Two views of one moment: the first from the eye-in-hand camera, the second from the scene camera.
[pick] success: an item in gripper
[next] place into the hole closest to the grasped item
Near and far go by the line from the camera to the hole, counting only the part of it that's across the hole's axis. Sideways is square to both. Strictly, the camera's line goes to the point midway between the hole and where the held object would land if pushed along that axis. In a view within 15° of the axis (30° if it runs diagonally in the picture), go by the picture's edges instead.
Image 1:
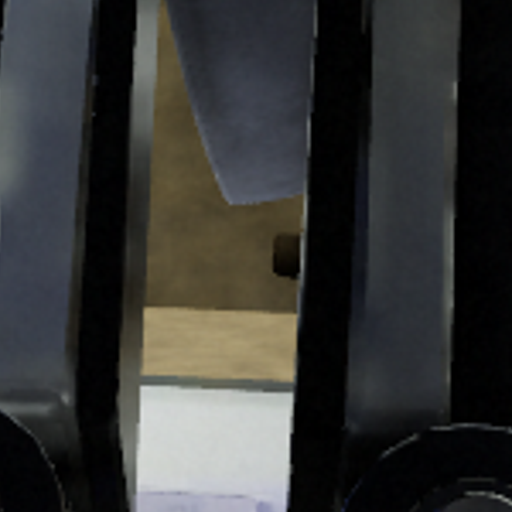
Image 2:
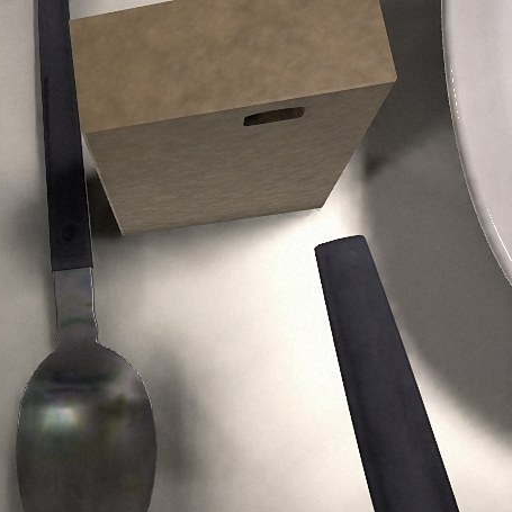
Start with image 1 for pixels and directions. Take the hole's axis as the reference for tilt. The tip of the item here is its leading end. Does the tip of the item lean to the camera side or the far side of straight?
It leans to the far side, by 11°.
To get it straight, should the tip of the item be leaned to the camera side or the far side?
Lean it 11° to the camera side.
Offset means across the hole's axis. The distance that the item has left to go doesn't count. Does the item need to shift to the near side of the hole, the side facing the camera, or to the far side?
far
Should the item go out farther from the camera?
Yes
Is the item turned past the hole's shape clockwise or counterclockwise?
counterclockwise
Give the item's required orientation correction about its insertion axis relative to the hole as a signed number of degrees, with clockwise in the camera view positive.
12°
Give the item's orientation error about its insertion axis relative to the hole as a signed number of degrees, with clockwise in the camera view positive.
-12°
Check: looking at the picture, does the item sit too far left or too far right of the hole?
Too far left
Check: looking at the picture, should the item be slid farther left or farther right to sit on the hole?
Farther right
